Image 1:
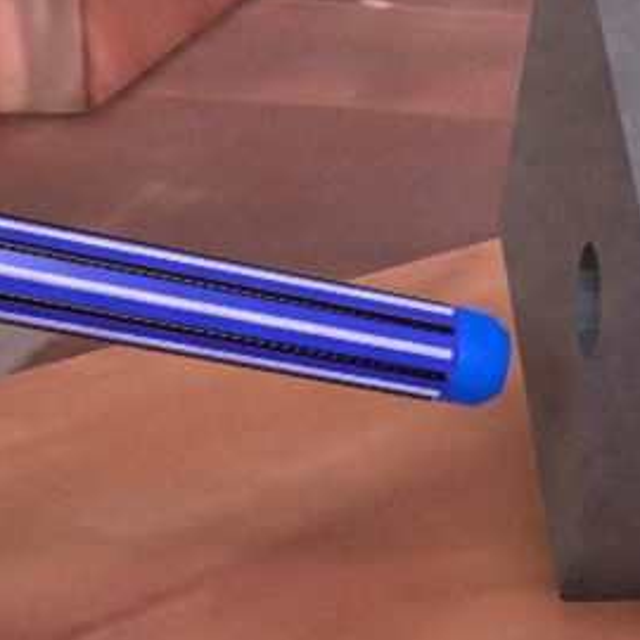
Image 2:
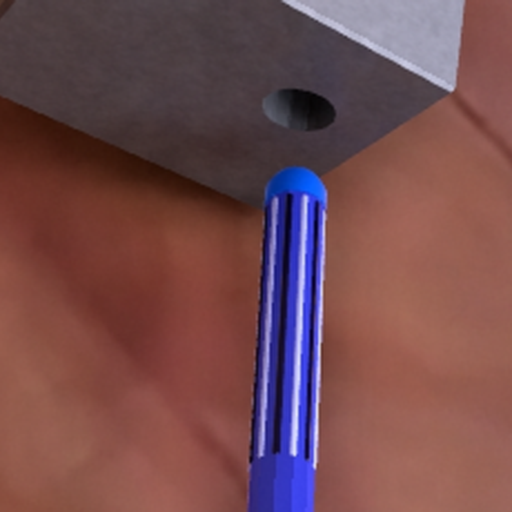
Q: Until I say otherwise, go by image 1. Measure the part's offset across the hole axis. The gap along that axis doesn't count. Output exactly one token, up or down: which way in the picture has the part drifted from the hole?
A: down
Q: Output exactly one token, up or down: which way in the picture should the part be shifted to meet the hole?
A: up
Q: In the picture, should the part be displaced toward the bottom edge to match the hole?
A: No
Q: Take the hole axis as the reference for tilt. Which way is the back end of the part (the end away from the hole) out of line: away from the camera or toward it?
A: Toward it
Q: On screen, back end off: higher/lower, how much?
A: Higher, 10°
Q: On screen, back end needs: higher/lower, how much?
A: Lower, 10°
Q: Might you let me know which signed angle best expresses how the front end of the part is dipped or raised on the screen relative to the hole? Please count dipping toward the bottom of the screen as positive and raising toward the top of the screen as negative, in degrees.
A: +10°
